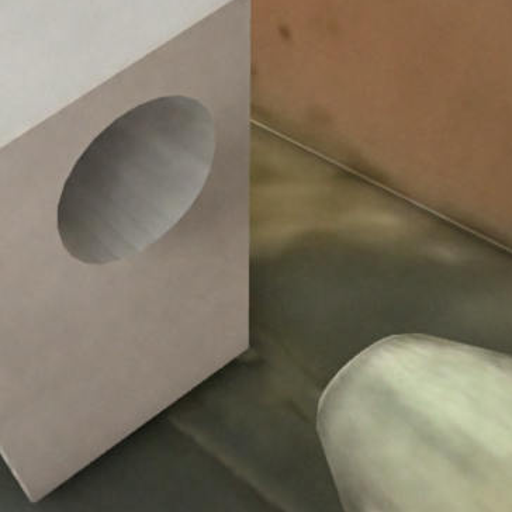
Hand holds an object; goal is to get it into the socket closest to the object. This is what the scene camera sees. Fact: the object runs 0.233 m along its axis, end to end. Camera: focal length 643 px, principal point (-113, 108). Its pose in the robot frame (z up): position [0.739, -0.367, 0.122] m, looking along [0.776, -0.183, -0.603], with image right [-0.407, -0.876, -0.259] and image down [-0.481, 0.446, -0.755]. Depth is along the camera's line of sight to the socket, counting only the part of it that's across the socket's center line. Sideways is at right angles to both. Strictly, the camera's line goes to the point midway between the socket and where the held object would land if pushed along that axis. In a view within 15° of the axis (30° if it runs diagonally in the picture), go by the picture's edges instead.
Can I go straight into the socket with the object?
Not yet. Move the object 3 mm toward the viewer. Then slide it straight in.
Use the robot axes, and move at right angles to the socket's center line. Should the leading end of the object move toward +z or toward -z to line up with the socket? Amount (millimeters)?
+z, 3 mm
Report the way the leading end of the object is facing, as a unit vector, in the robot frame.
[1.00, -0.02, 0.01]
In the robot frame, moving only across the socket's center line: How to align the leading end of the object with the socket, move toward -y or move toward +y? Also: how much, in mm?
+y, 1 mm
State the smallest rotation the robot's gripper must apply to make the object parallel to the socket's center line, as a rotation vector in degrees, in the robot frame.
[0, 1, 1]
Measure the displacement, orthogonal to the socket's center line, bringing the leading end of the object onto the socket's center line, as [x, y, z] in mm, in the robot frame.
[0.0, 0.9, 3.4]
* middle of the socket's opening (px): (139, 185)
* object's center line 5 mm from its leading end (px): (417, 427)
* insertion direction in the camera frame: [-0.41, -0.48, 0.78]
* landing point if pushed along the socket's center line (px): (145, 201)
